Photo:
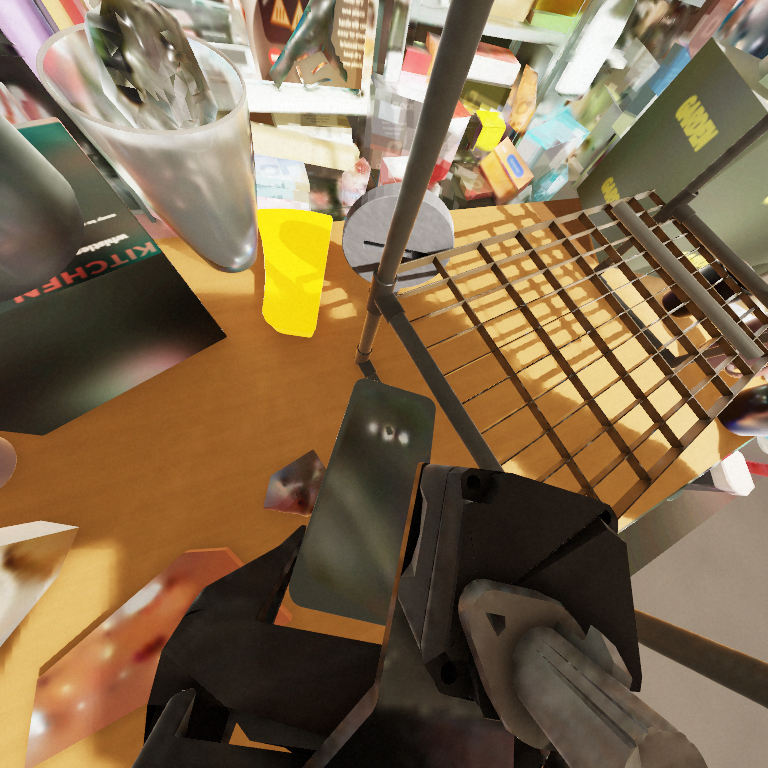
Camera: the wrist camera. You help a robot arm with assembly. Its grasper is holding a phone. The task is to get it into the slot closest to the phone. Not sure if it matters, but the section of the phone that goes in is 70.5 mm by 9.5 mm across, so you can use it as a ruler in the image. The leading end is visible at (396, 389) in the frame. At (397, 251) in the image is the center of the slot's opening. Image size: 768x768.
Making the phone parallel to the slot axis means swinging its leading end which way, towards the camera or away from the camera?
Towards
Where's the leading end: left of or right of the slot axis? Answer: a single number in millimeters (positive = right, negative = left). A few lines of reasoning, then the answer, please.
Leading end at (396, 389), slot at (397, 251)
Gap along the axis ≈ 150.8 mm
Pushed straight in, it lands at (400, 251)
Its miss has a component of 3.1 px right
Scale that way ≈ 0.96 px/mm
Offset = 3.1 / 0.96 = 3.2 mm
Answer: 3.2
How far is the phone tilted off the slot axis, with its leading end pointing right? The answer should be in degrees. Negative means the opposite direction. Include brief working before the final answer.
Leading end at (396, 389)
50 mm back along its center line: (384, 445)
If it were straight, that would be at (395, 450)
The difference has a component of 10.4 px left
At about 1.31 px/mm, that's 10.4 / 1.31 = 7.9 mm
Its back end leans asin(7.9 / 50) = 9° that way, so its leading end points right
Answer: 9
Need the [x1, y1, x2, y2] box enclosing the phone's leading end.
[361, 376, 432, 402]
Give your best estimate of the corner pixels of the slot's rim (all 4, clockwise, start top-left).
(364, 240), (431, 254), (428, 261), (362, 248)
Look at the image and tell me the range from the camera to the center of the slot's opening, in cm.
30.0 cm
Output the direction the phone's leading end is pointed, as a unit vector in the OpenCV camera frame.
[0.21, -0.81, 0.55]
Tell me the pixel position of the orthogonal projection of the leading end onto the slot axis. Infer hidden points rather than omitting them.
(392, 389)
